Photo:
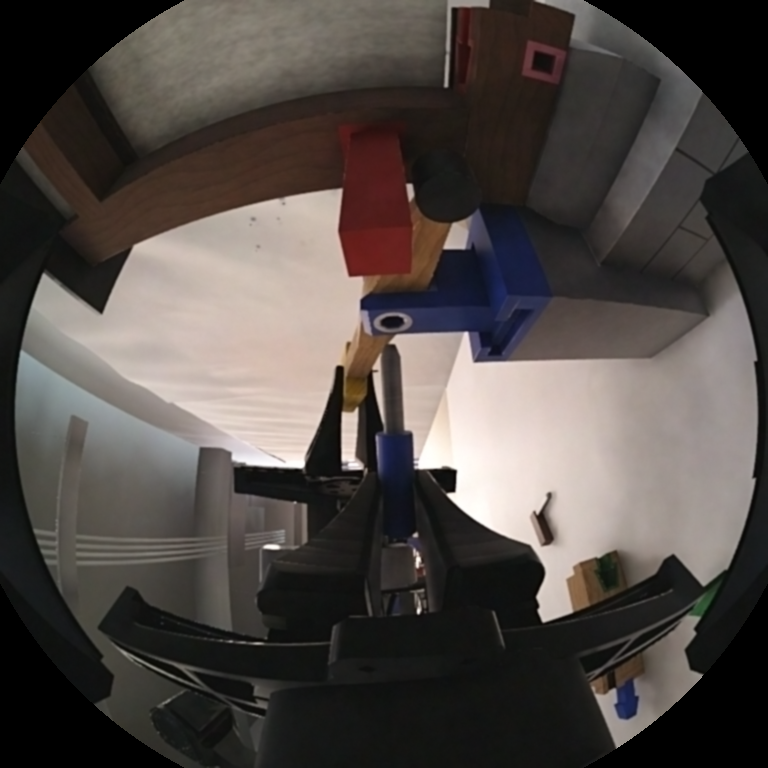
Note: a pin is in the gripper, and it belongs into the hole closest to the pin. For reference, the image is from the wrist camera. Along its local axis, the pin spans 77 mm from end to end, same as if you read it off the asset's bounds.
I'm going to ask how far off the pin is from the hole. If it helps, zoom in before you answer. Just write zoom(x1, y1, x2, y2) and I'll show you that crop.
zoom(290, 300, 440, 450)
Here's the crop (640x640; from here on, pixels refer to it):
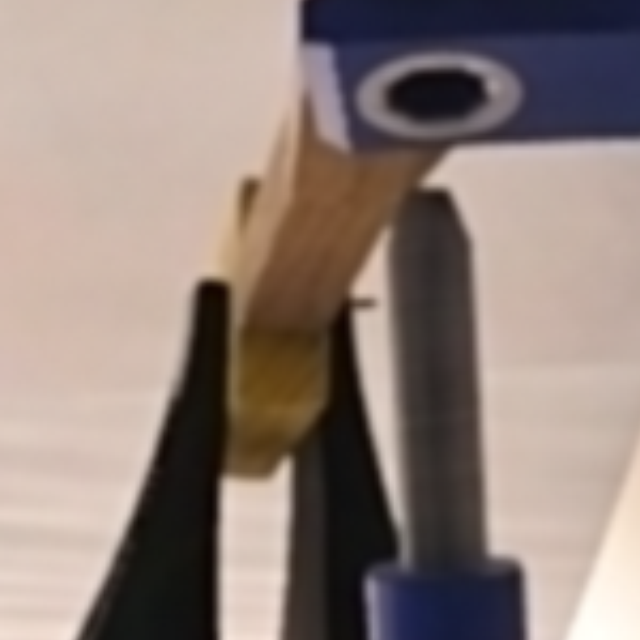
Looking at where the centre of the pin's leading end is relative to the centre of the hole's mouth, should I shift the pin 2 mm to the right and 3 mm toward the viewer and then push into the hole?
No. Swing the pin's rear end 19 degrees toward the viewer, pivoting on its leading end. Then make that move, and slide it straight in.
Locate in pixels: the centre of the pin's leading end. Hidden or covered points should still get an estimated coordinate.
(425, 188)
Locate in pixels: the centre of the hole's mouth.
(438, 97)
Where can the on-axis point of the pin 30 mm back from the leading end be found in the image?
(443, 520)
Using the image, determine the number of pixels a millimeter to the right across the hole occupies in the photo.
11.0
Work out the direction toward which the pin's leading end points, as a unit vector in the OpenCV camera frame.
[-0.05, -1.00, 0.00]
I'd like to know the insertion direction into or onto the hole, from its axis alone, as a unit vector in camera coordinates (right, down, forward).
[-0.04, -0.94, 0.33]
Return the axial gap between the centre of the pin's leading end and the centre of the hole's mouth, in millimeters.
8 mm
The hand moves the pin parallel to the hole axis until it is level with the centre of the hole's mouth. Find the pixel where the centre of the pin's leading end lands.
(421, 112)
